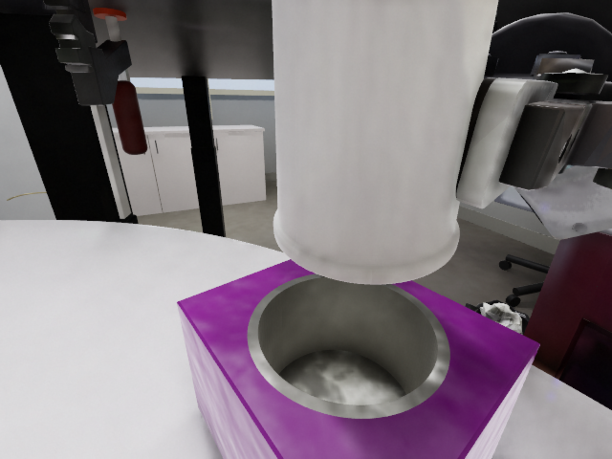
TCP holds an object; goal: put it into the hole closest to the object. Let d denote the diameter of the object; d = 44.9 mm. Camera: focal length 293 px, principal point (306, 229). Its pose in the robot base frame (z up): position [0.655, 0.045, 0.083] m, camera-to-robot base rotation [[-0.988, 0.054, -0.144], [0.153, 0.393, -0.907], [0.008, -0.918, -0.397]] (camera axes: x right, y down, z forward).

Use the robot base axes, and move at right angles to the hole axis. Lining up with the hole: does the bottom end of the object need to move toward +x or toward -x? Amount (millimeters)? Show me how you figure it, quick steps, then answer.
Move to the right ≈ -2.3 mm, along [-0.94, 0.34, 0.00]
Move further from the camera ≈ -3.6 mm, along [-0.34, -0.94, 0.00]
x: -2.3 × -0.94 + -3.6 × -0.34 = 3.4 mm
Answer: 3.4 mm +x
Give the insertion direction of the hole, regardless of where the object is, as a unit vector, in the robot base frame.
[0.00, 0.00, -1.00]
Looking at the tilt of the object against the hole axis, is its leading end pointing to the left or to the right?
Right
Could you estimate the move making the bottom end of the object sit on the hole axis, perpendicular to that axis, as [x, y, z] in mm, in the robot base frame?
[3.4, 2.6, 0.0]
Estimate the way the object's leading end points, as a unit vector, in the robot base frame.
[-0.08, -0.15, -0.99]
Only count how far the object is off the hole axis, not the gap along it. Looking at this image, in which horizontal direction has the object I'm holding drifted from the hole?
To the right.
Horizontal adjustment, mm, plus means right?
-2.3 mm
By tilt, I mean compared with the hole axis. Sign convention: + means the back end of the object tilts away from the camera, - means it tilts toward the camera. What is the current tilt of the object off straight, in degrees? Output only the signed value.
-10
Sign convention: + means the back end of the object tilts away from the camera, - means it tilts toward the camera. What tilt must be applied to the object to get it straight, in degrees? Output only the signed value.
+10
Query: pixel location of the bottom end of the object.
(361, 228)
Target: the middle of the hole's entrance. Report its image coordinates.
(344, 323)
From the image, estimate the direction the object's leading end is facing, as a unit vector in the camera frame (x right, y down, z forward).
[0.05, 0.84, 0.54]
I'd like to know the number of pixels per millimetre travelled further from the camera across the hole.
2.4
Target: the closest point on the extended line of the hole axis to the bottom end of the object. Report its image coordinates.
(351, 233)
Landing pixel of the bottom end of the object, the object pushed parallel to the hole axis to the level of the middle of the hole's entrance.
(353, 316)
